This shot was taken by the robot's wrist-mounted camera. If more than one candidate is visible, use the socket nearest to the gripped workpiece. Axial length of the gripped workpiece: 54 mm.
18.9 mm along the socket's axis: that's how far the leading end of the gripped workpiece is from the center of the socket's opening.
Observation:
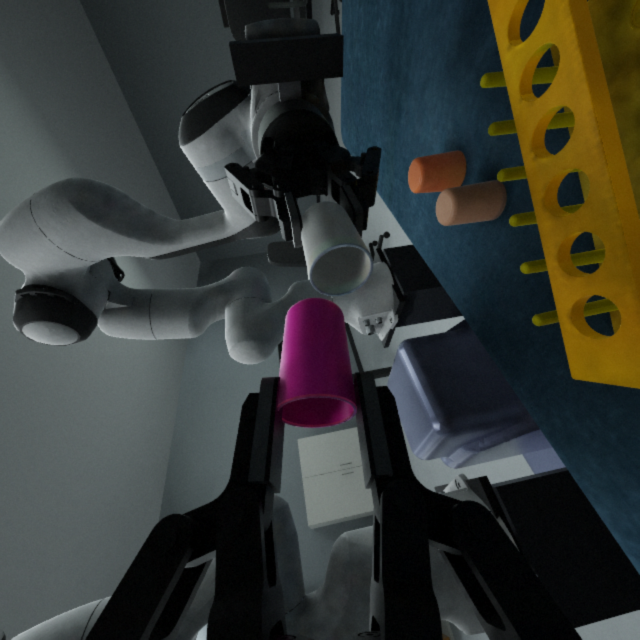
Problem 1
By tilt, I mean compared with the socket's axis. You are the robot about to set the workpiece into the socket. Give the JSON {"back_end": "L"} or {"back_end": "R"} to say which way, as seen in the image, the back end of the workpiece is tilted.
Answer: {"back_end": "L"}
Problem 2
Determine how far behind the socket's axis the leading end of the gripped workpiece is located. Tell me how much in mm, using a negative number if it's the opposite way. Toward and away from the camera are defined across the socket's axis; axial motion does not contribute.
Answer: 5
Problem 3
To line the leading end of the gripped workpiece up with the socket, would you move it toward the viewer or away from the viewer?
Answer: toward
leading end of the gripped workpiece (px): (314, 314)
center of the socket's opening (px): (341, 272)
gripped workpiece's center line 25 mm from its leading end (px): (316, 354)
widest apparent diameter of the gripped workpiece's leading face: 52 px
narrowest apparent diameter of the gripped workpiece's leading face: 35 px
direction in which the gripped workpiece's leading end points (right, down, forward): [-0.04, -0.77, 0.64]
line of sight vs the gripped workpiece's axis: 48.8°
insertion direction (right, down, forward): [-0.19, -0.74, 0.64]
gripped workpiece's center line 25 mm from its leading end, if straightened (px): (324, 353)
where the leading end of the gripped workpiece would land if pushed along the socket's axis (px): (308, 289)
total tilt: 8.7°
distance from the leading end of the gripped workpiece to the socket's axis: 21 mm
